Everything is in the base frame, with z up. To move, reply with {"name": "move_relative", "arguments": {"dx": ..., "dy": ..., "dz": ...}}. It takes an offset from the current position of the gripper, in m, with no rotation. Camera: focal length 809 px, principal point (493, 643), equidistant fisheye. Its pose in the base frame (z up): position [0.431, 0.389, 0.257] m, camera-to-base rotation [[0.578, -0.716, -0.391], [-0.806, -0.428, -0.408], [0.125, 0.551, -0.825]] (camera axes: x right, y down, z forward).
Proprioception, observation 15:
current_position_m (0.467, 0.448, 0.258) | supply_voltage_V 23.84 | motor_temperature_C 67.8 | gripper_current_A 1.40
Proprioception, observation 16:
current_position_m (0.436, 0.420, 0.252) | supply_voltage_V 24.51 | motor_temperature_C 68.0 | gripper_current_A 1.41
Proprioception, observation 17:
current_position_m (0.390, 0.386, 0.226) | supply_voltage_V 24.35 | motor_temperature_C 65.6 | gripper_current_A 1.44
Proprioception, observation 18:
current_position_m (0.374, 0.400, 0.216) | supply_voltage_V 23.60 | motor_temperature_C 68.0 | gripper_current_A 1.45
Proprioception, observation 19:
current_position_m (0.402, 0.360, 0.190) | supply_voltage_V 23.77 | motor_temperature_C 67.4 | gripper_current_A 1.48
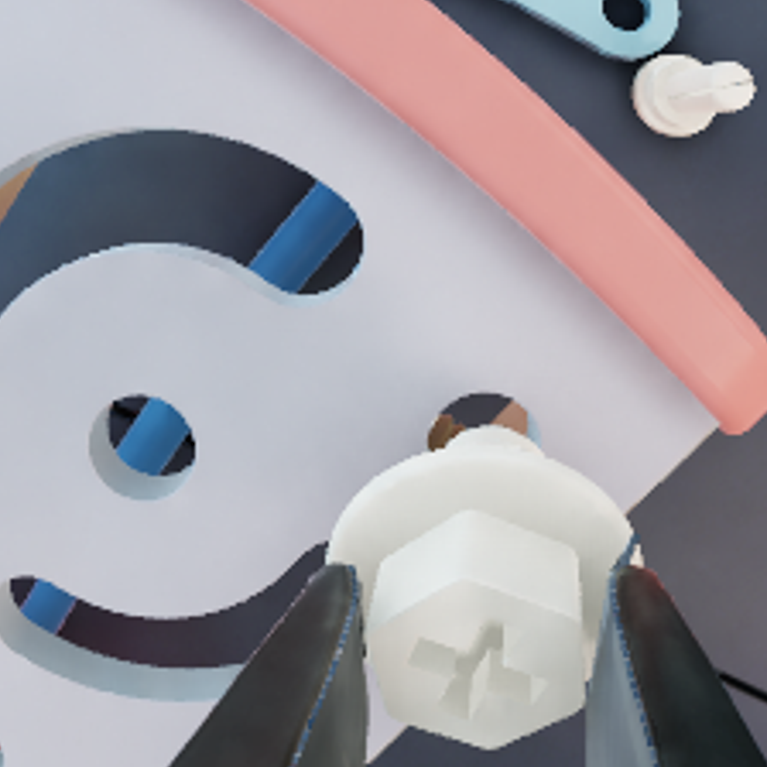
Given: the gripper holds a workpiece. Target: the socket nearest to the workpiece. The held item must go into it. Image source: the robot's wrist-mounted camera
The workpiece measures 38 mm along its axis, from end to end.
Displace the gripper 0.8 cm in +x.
{"name": "move_relative", "arguments": {"dx": 0.008, "dy": 0.000, "dz": 0.000}}
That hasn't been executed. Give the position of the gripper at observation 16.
(0.436, 0.420, 0.252)
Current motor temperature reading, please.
67.4 C
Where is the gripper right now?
(0.402, 0.360, 0.190)
